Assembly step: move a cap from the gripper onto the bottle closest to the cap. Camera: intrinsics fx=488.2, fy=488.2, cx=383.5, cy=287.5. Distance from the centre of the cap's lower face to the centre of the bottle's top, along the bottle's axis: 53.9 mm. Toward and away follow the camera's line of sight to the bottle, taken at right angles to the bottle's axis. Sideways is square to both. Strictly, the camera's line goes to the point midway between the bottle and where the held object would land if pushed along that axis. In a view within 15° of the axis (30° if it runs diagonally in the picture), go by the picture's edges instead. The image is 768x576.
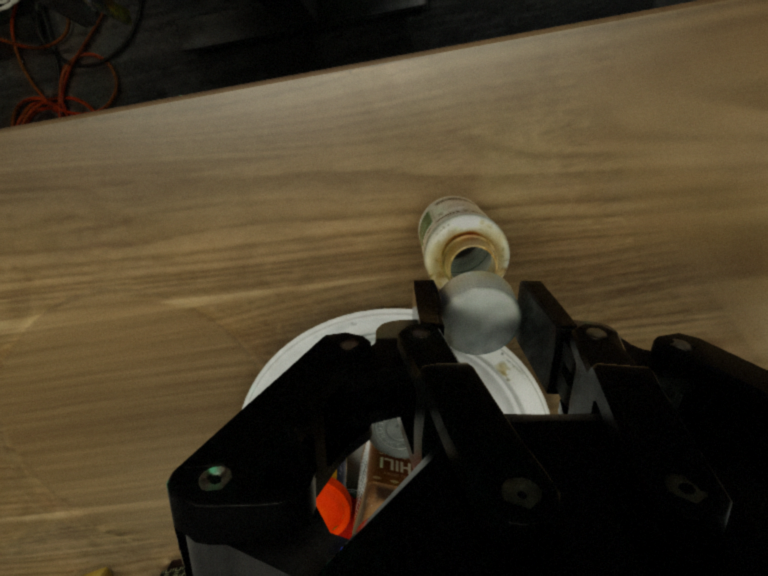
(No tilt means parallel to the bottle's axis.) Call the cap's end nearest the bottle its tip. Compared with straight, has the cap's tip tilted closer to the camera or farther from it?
Closer to the camera.

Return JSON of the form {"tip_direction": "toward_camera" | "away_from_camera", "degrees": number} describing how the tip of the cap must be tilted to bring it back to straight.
{"tip_direction": "away_from_camera", "degrees": 11.2}

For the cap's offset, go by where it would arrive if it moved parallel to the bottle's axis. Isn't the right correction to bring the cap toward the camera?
No

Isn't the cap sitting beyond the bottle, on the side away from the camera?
No

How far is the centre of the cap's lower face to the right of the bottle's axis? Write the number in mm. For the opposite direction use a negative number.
-6

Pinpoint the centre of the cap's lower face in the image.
(474, 305)

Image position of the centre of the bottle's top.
(473, 268)

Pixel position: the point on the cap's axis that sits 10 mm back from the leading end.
(479, 321)

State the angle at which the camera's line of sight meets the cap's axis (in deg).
33.0°

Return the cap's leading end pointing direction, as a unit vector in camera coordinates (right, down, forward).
[-0.02, -0.48, 0.87]

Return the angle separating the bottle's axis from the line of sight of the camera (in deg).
17.8°

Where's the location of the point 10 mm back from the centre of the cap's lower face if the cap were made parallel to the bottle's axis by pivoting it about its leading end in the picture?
(478, 315)

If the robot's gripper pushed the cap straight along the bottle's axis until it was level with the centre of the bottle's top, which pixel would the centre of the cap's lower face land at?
(456, 264)
